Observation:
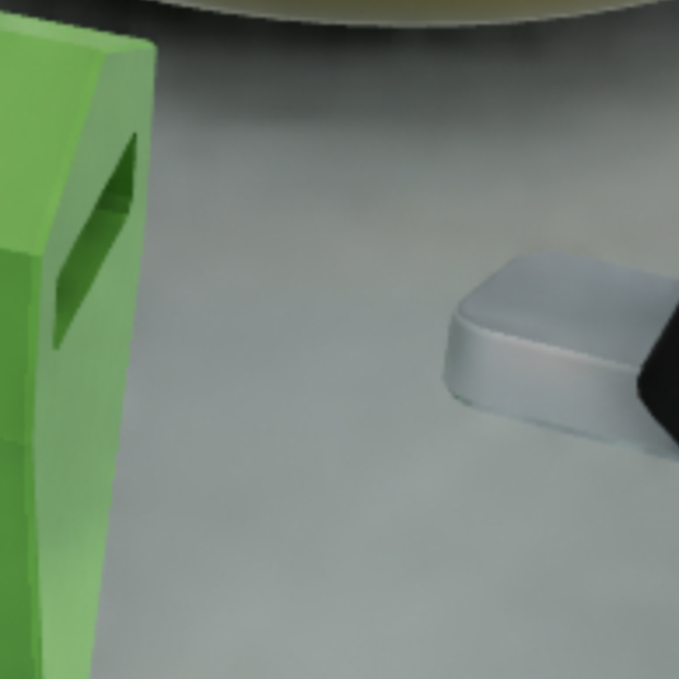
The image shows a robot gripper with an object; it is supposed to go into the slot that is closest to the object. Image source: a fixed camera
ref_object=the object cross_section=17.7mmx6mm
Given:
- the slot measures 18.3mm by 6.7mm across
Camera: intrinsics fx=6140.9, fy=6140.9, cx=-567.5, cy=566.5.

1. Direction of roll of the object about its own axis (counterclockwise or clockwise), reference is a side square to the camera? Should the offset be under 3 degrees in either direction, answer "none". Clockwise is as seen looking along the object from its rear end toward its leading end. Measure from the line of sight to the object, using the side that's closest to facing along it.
Counterclockwise

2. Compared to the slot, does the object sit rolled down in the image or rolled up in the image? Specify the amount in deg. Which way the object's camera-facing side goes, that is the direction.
16 degrees up

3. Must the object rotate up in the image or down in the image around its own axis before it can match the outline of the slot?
Down

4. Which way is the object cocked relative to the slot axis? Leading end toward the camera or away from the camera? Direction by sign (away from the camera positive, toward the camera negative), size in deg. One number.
8

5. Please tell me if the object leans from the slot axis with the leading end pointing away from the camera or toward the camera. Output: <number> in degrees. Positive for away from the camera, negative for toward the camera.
8

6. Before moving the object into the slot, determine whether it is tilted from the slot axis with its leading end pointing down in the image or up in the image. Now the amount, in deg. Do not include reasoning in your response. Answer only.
2 degrees up

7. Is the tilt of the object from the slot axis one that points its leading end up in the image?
Yes
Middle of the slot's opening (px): (95, 241)
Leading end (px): (476, 318)
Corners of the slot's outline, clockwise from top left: (137, 127), (132, 208), (52, 358), (56, 276)
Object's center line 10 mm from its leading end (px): (622, 355)
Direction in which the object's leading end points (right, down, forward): [-0.87, -0.25, 0.42]
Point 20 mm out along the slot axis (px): (388, 301)
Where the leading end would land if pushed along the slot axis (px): (95, 240)
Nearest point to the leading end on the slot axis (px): (476, 320)
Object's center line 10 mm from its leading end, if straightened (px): (627, 349)
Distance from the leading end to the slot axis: 0.2 mm
